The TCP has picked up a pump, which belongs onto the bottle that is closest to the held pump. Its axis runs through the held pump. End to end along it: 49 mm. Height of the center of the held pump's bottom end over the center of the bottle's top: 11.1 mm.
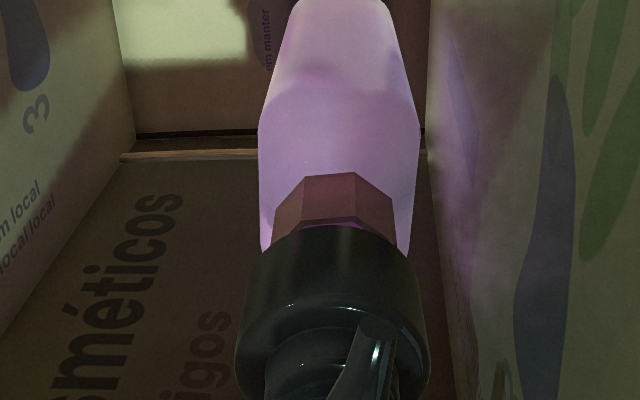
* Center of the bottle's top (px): [335, 272]
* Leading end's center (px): [332, 297]
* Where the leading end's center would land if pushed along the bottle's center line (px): [333, 265]
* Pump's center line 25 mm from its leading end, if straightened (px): [331, 388]
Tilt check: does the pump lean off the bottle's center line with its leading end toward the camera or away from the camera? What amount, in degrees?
0°
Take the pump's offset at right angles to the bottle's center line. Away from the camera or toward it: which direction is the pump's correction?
Away from the camera.
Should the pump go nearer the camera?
No
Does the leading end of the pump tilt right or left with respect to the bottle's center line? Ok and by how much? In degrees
0°
